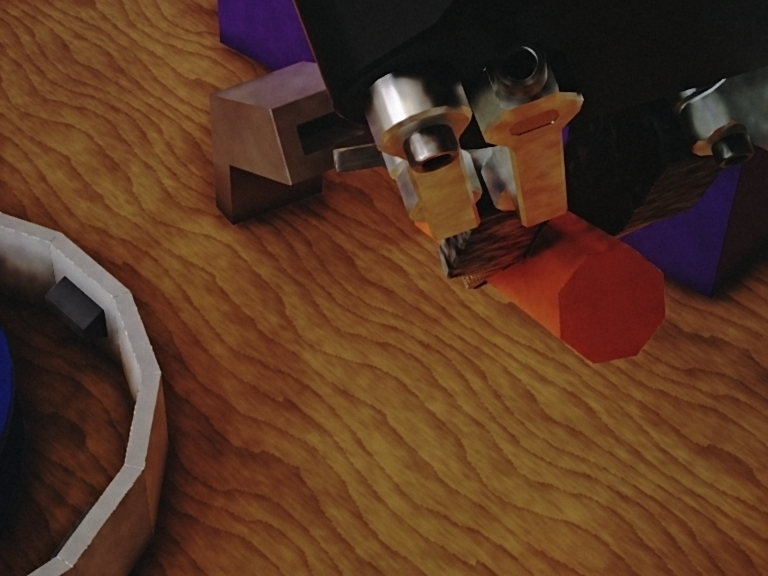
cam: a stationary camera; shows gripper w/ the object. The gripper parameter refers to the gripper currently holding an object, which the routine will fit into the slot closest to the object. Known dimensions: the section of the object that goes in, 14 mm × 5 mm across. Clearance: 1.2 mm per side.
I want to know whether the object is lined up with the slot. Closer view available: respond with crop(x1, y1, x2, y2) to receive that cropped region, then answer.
crop(240, 40, 520, 320)
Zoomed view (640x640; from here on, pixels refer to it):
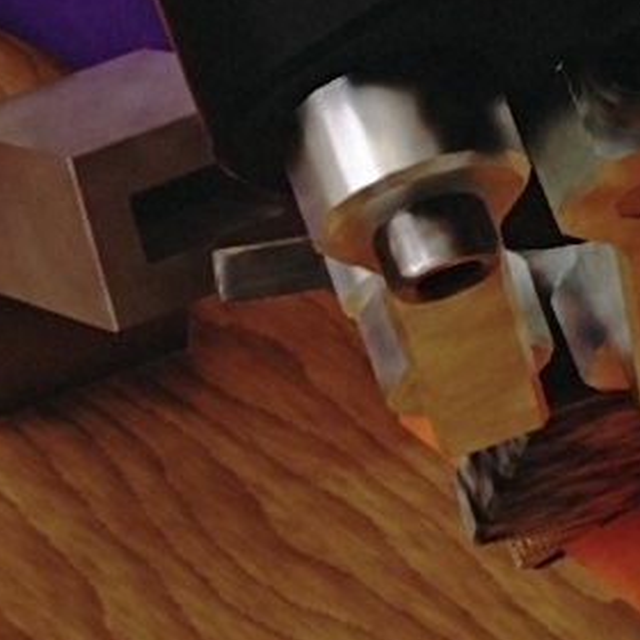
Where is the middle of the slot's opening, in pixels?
[208, 204]
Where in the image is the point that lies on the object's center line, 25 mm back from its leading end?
[353, 315]
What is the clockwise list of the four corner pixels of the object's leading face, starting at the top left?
[210, 250], [350, 228], [355, 278], [215, 300]
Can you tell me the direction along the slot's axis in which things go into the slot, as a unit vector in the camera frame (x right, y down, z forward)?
[-0.47, -0.20, 0.86]
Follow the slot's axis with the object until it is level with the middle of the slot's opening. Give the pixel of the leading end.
[170, 233]
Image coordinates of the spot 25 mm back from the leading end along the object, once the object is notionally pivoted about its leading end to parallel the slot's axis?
[409, 298]
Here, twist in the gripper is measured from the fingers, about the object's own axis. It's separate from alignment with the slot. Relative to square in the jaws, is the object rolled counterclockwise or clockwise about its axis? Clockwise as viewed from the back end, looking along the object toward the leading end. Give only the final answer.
clockwise
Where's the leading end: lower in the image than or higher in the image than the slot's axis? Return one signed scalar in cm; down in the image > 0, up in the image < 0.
0.39
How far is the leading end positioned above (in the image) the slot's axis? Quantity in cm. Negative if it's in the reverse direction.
-0.39
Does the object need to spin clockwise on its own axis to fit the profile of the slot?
no
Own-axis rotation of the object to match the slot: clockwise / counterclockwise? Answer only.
counterclockwise
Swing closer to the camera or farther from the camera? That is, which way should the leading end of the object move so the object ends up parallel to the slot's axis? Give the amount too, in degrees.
11.2° closer
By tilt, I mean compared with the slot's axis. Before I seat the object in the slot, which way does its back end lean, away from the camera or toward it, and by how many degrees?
Toward the camera, by 11.2 degrees.
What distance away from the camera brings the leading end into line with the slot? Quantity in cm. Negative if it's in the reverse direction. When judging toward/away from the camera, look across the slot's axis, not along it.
0.33
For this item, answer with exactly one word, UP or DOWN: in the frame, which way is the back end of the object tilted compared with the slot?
DOWN
